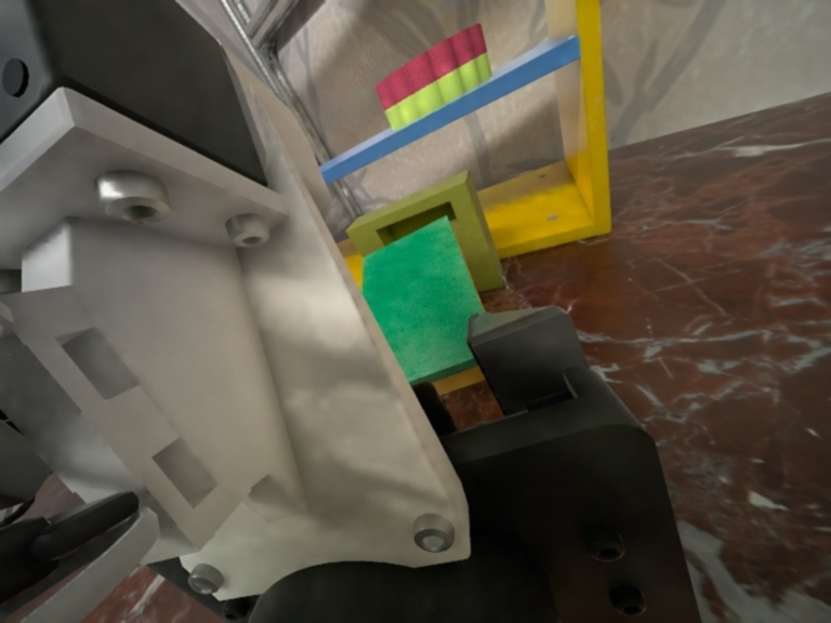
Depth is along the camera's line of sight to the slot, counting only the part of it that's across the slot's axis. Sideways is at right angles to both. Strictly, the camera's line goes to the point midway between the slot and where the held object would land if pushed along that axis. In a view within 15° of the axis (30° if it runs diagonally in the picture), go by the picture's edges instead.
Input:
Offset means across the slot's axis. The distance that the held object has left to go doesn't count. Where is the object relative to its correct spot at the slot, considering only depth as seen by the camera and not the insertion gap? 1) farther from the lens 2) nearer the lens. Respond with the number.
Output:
2
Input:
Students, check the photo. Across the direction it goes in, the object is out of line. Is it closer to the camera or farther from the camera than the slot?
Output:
Closer
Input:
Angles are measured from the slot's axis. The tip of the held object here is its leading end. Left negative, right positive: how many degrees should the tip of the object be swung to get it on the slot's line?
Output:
19°
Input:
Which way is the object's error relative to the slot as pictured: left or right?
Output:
Right
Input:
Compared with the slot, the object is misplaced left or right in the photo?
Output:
Right
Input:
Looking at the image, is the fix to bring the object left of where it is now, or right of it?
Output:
The fix is to bring it left.
